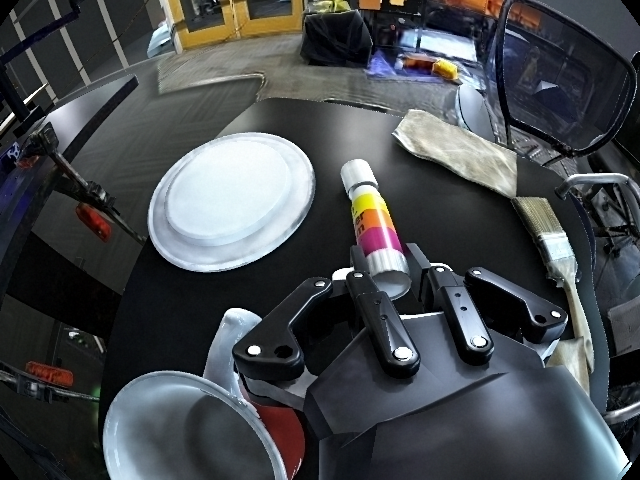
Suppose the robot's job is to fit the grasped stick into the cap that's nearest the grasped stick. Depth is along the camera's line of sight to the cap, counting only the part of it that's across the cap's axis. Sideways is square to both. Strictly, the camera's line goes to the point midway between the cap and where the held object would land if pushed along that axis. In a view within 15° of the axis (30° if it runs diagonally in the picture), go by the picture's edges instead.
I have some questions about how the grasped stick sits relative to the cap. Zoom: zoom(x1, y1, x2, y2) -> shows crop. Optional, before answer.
zoom(300, 150, 440, 290)
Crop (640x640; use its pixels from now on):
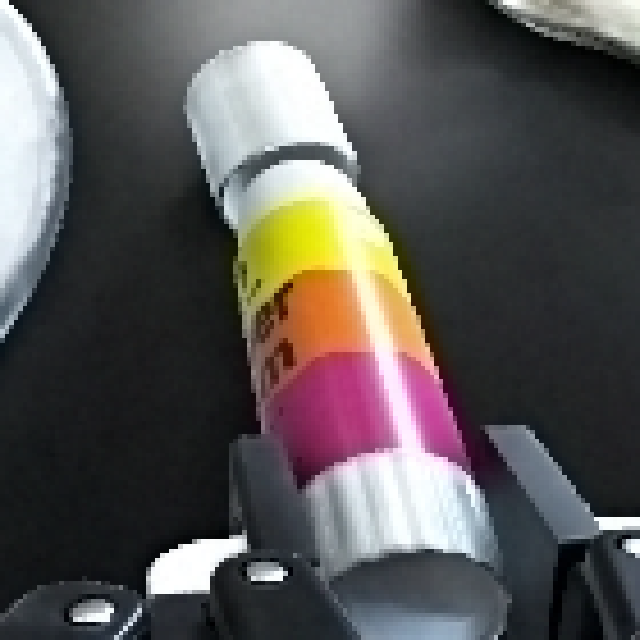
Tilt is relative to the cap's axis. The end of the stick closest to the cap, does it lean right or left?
It leans right.
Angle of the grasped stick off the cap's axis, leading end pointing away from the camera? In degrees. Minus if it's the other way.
22
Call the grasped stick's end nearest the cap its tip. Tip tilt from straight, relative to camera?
22° away from the camera.
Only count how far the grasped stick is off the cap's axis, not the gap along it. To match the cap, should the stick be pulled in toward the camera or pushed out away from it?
Pushed out
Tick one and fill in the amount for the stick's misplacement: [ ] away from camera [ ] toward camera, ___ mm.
Toward camera, 3.0 mm
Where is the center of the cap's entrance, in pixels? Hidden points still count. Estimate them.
(288, 190)
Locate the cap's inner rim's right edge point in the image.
(352, 166)
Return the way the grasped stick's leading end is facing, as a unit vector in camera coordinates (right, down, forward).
[0.00, -0.63, 0.77]
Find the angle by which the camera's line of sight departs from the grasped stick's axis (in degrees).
31 degrees
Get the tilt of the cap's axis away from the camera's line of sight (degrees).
52 degrees
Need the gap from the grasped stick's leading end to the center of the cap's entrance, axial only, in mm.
8.2 mm
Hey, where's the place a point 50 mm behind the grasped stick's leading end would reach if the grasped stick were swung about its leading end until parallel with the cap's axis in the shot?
(375, 424)
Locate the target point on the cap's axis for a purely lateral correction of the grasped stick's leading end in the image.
(300, 220)
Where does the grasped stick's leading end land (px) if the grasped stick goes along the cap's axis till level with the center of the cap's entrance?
(286, 181)
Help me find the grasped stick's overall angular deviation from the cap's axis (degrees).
22 degrees
